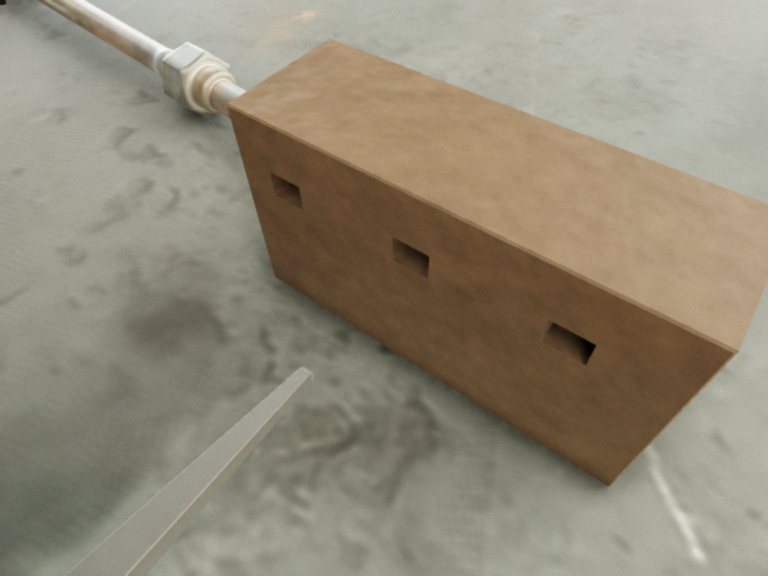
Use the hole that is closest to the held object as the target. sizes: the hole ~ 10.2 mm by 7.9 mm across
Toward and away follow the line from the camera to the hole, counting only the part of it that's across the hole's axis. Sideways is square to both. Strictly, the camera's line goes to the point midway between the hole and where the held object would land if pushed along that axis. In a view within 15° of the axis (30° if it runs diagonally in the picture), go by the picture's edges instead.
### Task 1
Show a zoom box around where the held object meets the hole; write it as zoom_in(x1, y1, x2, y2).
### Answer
zoom_in(180, 150, 510, 480)
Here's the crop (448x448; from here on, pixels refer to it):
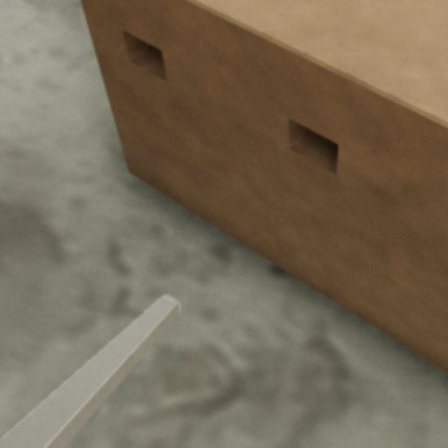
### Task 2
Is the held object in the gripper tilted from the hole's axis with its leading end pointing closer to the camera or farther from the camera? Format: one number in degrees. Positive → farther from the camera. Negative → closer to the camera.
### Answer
5
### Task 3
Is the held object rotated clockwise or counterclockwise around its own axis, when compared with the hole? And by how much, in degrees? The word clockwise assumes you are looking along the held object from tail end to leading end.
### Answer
counterclockwise, 7 degrees
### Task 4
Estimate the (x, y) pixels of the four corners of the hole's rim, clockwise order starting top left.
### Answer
(288, 118), (338, 144), (336, 174), (288, 148)
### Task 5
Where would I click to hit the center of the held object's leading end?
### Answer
(174, 301)
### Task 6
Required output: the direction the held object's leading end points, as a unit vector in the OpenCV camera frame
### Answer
[0.59, -0.59, 0.56]
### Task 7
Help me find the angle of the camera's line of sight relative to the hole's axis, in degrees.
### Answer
57 degrees
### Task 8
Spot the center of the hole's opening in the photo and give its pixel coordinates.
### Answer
(312, 146)
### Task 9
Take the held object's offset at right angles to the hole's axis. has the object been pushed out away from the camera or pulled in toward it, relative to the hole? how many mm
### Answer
pulled in toward the camera, 5.7 mm
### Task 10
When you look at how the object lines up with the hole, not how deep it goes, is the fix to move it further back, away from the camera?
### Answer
Yes
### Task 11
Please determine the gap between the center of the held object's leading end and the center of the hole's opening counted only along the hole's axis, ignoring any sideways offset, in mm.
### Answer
38.0 mm
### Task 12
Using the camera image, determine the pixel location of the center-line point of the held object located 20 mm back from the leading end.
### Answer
(67, 410)
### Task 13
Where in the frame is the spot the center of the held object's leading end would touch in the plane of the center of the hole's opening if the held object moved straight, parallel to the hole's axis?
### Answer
(329, 136)
